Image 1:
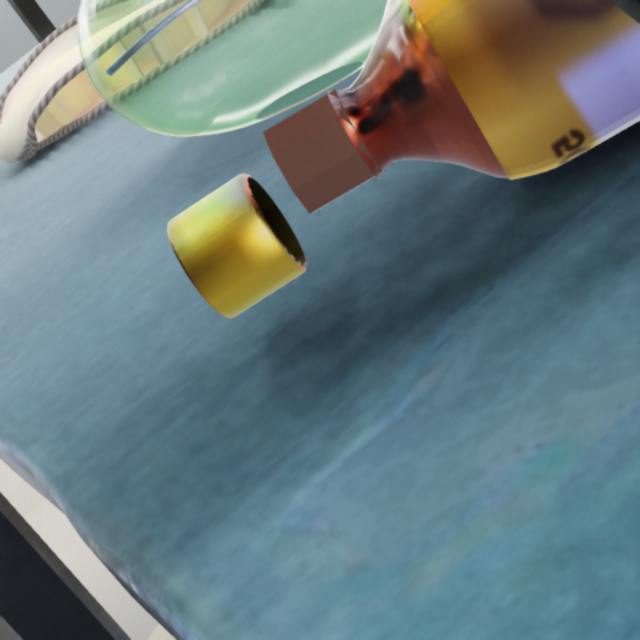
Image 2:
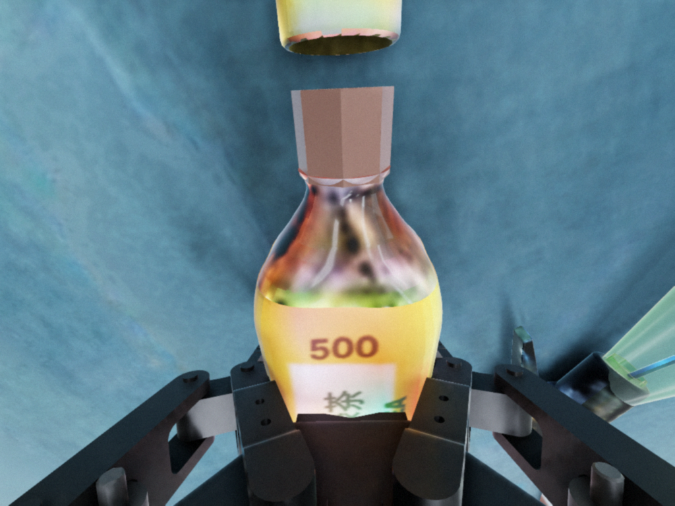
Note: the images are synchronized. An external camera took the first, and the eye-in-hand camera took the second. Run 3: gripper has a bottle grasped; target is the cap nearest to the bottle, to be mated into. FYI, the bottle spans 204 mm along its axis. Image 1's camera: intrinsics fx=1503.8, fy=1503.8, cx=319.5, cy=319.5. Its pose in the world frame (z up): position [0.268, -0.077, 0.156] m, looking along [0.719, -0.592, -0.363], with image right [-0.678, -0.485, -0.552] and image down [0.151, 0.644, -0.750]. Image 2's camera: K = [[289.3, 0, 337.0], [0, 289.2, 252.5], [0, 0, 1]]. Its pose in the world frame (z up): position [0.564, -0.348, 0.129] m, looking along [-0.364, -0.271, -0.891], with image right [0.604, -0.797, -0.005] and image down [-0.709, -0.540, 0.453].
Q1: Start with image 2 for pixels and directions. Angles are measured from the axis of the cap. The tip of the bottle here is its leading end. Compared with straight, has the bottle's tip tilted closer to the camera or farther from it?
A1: Closer to the camera.
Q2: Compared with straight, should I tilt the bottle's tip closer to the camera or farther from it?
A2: Farther from the camera.
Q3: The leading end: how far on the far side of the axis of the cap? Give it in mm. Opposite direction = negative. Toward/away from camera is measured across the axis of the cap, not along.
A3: -9.6
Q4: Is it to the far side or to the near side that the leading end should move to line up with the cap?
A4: far side
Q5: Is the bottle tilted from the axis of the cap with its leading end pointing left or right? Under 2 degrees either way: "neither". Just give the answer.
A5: neither
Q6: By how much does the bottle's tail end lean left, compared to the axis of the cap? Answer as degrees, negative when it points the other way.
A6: 1
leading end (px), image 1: (289, 172)
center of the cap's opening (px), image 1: (276, 220)
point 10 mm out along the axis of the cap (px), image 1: (306, 201)
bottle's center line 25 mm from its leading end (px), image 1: (366, 127)
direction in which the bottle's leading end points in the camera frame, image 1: [-0.86, 0.49, 0.16]
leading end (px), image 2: (342, 88)
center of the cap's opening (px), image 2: (340, 46)
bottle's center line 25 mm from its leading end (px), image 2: (344, 180)
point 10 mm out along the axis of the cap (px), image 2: (341, 87)
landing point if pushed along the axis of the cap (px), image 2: (340, 39)
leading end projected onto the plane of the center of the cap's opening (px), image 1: (257, 193)
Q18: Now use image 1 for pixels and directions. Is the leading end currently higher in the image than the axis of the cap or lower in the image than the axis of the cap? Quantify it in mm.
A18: 9.2 mm higher
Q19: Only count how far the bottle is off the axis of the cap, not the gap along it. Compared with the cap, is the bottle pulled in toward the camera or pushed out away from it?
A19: Pulled in
